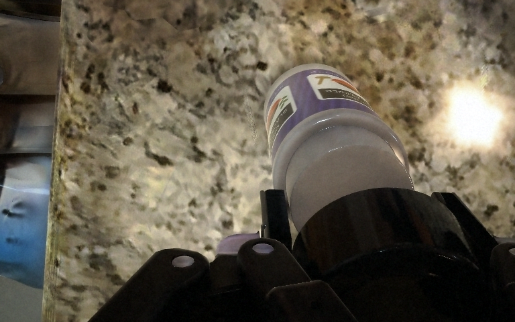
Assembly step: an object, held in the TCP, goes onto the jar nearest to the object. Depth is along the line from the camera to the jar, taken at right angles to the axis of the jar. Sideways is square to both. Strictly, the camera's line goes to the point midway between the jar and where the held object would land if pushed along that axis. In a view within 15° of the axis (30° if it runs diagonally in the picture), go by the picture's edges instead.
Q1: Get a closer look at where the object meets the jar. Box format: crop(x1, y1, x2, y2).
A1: crop(205, 12, 515, 322)
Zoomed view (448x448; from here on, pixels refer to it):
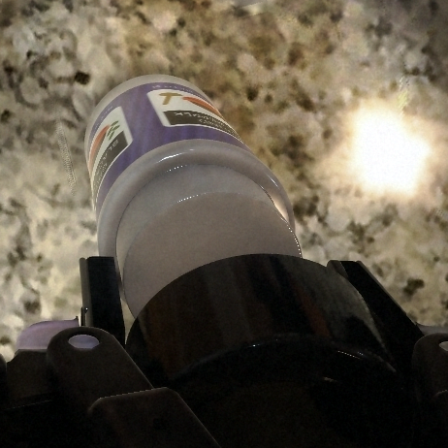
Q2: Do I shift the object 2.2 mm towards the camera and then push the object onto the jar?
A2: Not yet. Tilt the object's back end 5° right and 10° towards the camera, pivoting on its leading end. Then make that move, and guide it straight on.
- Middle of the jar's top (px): [213, 277]
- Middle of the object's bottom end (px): [247, 353]
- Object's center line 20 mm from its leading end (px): [272, 439]
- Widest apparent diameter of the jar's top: 183 px
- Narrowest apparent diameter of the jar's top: 159 px
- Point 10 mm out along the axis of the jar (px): [222, 298]
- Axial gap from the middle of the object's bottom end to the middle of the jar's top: 27.5 mm
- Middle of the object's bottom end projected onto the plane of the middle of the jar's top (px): [217, 285]
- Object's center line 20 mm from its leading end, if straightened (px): [277, 420]
